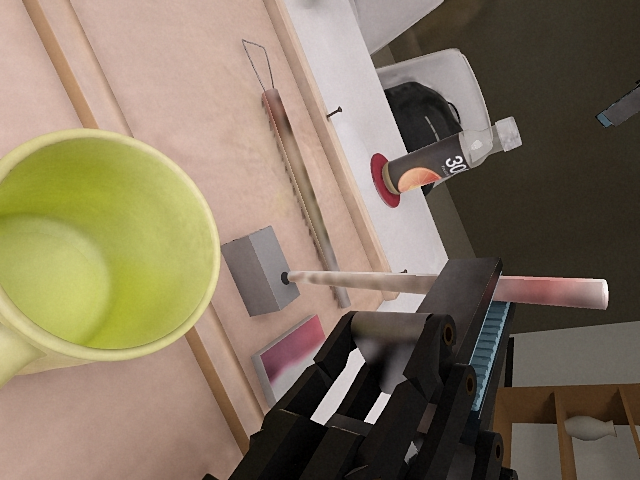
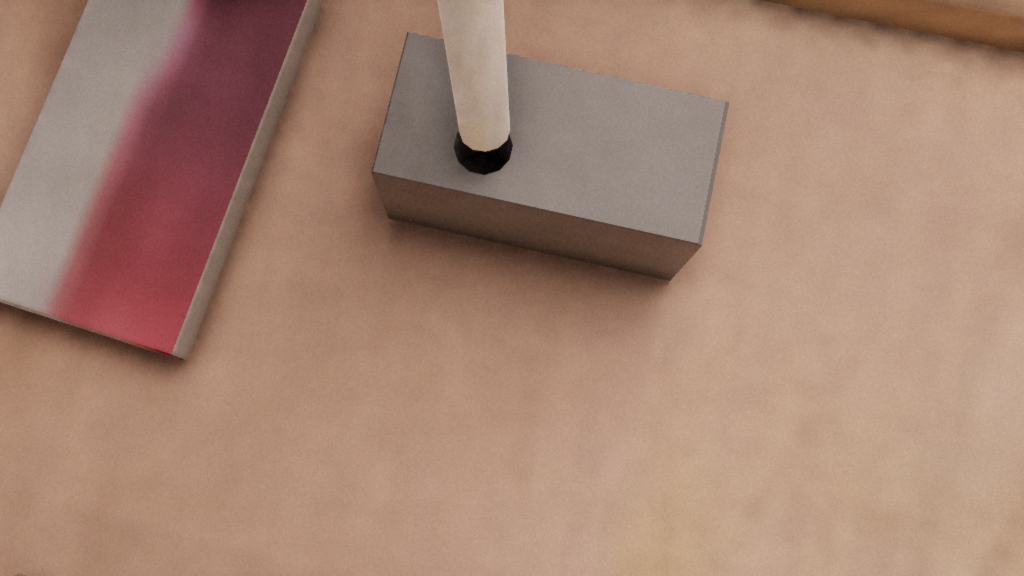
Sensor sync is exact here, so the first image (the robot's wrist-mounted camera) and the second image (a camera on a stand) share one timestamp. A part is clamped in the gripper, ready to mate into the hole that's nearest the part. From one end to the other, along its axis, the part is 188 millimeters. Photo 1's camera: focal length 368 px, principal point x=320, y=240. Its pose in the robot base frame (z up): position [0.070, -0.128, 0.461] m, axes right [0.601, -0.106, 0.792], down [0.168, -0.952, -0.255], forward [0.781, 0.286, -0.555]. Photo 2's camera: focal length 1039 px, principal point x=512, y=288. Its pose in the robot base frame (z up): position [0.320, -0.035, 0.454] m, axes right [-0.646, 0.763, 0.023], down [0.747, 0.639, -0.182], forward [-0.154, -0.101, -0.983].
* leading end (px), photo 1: x=291, y=276
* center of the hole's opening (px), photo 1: x=285, y=278
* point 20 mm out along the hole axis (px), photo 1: x=305, y=272
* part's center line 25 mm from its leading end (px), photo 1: x=313, y=277
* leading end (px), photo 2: x=484, y=130
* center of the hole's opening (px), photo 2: x=483, y=146
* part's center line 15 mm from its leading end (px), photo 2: x=478, y=72
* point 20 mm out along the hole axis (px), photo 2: x=482, y=106
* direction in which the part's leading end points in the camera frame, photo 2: [0.04, 0.47, 0.88]
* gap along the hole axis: 6.9 mm
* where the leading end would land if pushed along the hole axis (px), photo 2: x=484, y=143
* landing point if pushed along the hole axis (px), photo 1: x=285, y=278
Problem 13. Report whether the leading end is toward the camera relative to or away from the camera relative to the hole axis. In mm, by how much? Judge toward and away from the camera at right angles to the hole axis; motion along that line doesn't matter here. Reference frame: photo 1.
0.5 mm toward
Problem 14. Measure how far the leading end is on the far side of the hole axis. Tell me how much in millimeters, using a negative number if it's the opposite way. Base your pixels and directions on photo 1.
-0.5
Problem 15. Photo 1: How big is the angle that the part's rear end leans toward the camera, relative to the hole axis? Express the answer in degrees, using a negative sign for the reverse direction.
+15
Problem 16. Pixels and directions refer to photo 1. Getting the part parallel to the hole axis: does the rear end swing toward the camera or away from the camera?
away
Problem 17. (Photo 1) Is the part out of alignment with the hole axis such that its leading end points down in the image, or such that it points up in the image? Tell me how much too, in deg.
11 deg up
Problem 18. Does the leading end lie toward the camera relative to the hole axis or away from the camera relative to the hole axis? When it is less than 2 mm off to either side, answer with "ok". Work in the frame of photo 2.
ok
